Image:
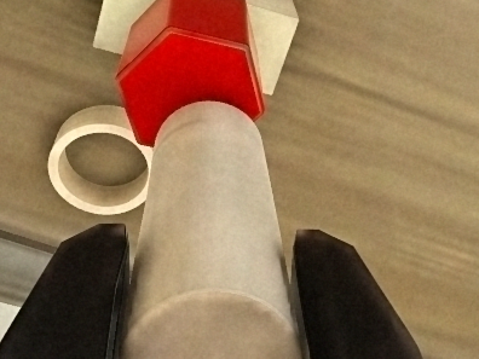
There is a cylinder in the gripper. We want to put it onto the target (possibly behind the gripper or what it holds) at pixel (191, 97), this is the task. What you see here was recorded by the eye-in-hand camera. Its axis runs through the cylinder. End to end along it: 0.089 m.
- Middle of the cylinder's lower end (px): (208, 149)
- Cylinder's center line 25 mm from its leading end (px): (208, 190)
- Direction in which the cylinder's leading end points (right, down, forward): [-0.07, -0.28, 0.96]
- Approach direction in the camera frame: [-0.07, -0.42, 0.90]
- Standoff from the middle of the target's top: 4.8 mm
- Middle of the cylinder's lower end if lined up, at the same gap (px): (190, 105)
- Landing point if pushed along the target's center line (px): (209, 140)
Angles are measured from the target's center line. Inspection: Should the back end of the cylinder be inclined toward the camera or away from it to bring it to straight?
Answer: The back end should be inclined 9° away from the camera.
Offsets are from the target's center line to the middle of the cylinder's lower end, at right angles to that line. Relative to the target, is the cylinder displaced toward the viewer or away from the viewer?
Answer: Away from the viewer
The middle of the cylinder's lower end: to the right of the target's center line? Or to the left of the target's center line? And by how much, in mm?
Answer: 5.3 mm right
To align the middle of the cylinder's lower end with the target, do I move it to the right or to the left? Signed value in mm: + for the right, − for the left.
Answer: -5.3
